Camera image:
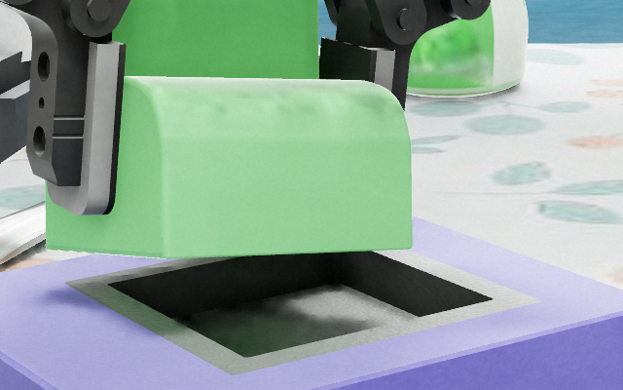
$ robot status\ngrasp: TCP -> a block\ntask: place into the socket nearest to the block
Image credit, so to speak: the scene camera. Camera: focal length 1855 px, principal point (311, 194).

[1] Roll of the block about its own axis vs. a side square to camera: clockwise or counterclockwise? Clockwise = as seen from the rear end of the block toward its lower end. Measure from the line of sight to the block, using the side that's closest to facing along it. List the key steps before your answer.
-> Across its lower end, its midline runs from (100, 254) to (340, 245)
Square to the camera, that would run from (87, 251) to (360, 247)
So it's rolled about 29° counterclockwise
Answer: counterclockwise
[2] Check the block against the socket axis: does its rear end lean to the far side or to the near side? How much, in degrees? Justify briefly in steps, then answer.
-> If it were straight, the block would be seen about 74° from end-on
It's seen about 88° from end-on
Its rear end leans 88 - 74 = 14° to the far side, so its lower end points to the near side
Answer: 14° to the far side
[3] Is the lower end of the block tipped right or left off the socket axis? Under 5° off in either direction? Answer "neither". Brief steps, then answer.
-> Lower end at (224, 249)
50 mm back along its center line: (222, 27)
If it were straight, that would be at (215, 29)
The difference has a component of 5.5 px right
At about 4.5 px/mm, that's 5.5 / 4.5 = 1.2 mm
Its rear end leans asin(1.2 / 50) = 1° that way, so its lower end points left
Answer: neither
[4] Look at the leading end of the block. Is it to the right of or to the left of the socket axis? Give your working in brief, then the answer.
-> Lower end at (224, 249), socket at (296, 291)
Gap along the axis ≈ 10.3 mm
Pushed straight in, it lands at (226, 293)
Its miss has a component of 69.4 px left
Scale that way ≈ 4.4 px/mm
Offset = 69.4 / 4.4 = 15.8 mm
Answer: left
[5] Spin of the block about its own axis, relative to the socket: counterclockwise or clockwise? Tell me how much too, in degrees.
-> 1° clockwise
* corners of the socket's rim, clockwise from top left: (105, 284), (337, 237), (495, 299), (245, 358)
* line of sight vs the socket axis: 73°
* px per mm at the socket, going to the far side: 1.3
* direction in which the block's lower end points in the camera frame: [0.01, 1.00, 0.01]
